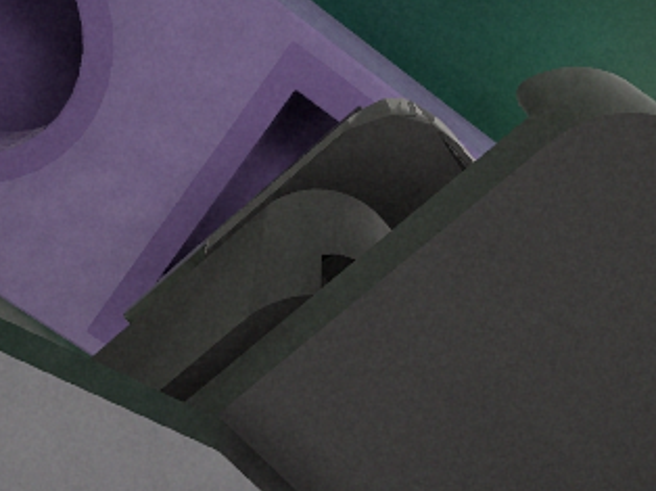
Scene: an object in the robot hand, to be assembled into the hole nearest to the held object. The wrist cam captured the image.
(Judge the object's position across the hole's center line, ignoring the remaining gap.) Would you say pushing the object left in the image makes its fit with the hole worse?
No
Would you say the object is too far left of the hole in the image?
No
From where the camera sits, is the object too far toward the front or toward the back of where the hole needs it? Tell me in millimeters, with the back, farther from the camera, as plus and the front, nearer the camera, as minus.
-3.3 mm
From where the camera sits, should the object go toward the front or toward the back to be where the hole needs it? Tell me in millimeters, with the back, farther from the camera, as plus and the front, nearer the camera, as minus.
+3.3 mm
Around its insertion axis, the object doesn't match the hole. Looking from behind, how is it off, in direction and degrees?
Clockwise by 12.1°
